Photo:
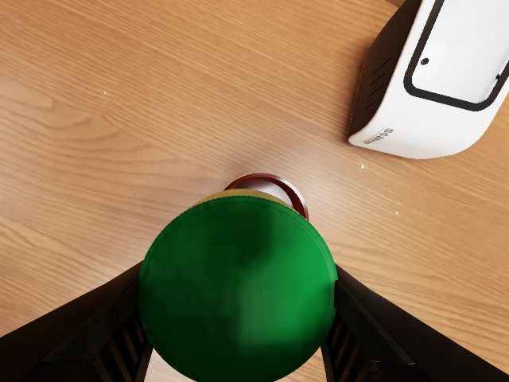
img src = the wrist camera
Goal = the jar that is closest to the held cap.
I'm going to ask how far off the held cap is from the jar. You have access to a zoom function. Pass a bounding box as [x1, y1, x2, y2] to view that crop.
[100, 92, 390, 382]
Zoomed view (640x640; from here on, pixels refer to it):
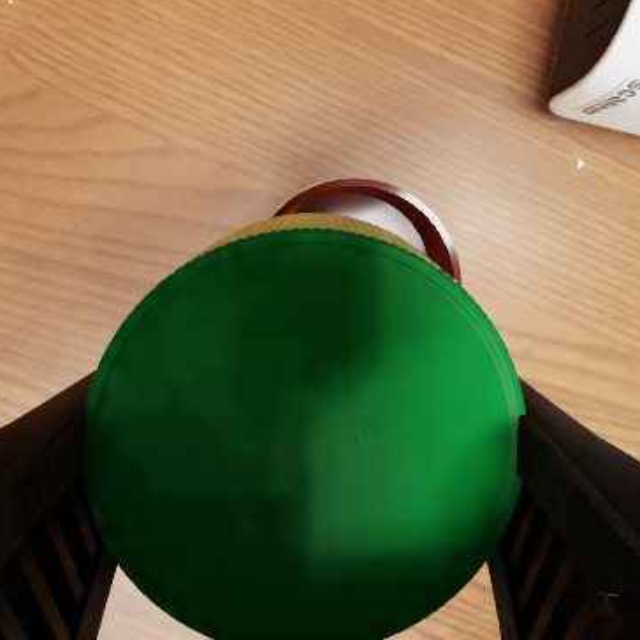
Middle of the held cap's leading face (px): (312, 378)
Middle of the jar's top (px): (355, 286)
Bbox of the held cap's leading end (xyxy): [143, 212, 475, 534]
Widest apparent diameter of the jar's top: 218 px
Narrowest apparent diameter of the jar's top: 212 px
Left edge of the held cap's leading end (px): (143, 381)
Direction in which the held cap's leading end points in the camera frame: [-0.05, -0.08, 1.00]
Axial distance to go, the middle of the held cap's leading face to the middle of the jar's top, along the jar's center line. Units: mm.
Unclear from nearly end-on: roughly 19 to 31 mm. A look from the side would settle it.
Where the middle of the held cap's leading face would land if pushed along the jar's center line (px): (313, 340)
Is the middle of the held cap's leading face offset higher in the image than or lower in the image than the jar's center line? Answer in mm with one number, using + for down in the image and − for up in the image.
14.4
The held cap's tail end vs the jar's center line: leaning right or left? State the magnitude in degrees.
0°
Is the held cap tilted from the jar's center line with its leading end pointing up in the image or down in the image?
Up
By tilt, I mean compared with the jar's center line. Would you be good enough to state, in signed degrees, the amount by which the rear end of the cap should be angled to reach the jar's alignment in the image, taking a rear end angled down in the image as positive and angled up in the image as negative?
-5°
